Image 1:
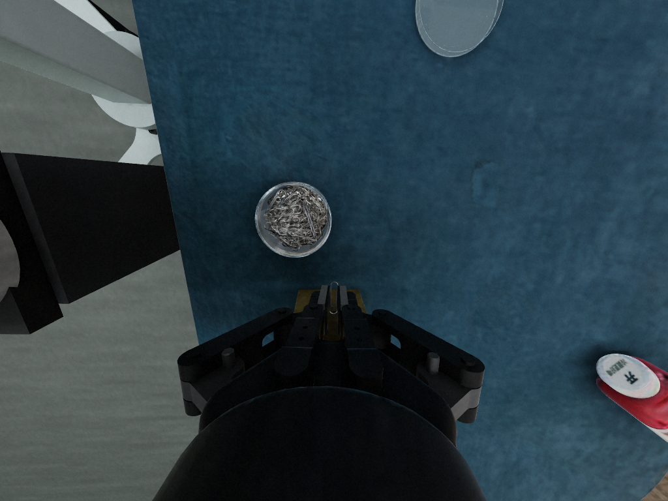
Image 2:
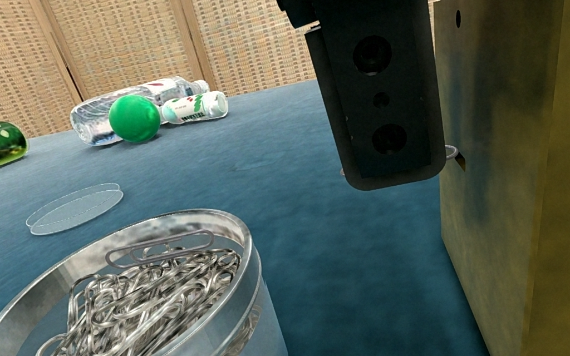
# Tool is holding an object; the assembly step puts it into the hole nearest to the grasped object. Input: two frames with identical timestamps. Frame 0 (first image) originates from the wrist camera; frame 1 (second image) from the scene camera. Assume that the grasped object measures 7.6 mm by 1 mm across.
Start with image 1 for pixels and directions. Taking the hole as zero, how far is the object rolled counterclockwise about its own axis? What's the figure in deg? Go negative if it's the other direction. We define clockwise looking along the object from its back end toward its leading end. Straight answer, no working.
-4

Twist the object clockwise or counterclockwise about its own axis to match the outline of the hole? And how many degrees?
counterclockwise, 4°

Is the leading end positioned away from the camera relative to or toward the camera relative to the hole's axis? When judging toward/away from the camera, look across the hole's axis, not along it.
toward

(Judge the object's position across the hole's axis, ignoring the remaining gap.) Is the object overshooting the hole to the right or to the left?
left

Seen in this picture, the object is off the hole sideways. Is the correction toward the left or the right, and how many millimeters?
Toward the right, 4.1 mm

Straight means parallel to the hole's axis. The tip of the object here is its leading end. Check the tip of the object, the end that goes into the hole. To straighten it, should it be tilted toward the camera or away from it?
Away from it

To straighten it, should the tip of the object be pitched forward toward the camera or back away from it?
The tip should be pitched back away from the camera.
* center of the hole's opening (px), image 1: (338, 312)
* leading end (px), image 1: (333, 314)
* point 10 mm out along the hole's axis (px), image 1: (338, 302)
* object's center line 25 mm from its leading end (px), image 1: (333, 285)
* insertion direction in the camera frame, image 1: [-0.02, 0.95, 0.30]
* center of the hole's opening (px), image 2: (459, 158)
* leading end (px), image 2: (457, 149)
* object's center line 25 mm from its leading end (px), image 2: (354, 170)
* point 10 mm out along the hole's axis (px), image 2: (418, 163)
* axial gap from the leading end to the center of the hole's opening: 1.5 mm
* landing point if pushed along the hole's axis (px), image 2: (464, 148)
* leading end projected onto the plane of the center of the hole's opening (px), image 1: (333, 315)

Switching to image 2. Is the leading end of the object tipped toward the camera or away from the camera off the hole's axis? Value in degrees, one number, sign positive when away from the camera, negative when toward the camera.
-1

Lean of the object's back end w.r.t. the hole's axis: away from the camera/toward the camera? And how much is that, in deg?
away, 1°
